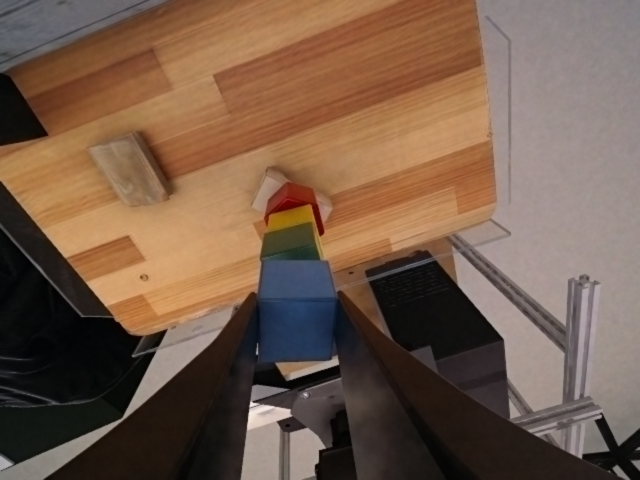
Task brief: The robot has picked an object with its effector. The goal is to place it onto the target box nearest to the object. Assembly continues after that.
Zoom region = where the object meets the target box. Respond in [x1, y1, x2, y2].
[200, 180, 390, 370]
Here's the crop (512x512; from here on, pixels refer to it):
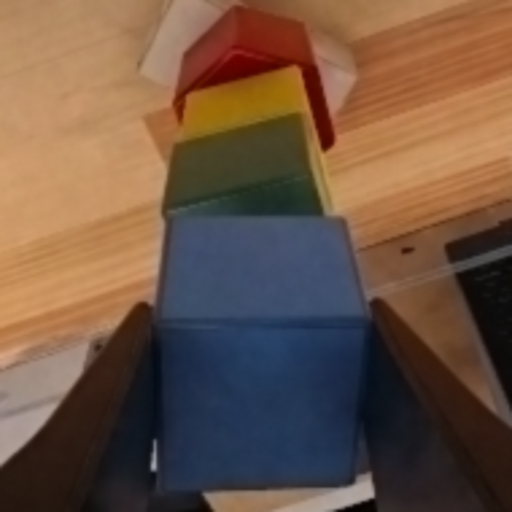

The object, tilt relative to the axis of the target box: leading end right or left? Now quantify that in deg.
Left, 0.8°

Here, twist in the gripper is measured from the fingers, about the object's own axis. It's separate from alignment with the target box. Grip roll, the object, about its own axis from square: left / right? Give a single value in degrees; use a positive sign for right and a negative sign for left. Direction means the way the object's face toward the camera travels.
0.5

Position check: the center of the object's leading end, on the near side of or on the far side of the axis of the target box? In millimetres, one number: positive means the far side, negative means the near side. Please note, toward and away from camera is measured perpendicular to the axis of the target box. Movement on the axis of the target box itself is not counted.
-5.1

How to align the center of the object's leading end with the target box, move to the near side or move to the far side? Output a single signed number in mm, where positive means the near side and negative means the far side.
-5.1

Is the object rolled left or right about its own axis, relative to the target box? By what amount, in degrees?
Right, 16.5°

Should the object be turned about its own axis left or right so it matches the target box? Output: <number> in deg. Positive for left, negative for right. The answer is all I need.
16.5
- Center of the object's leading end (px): [255, 293]
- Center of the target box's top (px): [255, 254]
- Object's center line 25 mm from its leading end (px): [260, 400]
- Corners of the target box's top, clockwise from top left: [158, 209], [312, 171], [345, 296], [203, 330]
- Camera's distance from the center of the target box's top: 15.8 cm
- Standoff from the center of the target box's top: 20.1 mm
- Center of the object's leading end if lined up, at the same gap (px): [257, 319]
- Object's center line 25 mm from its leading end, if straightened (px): [257, 398]
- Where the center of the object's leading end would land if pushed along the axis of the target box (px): [253, 231]
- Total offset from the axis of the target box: 5.2 mm
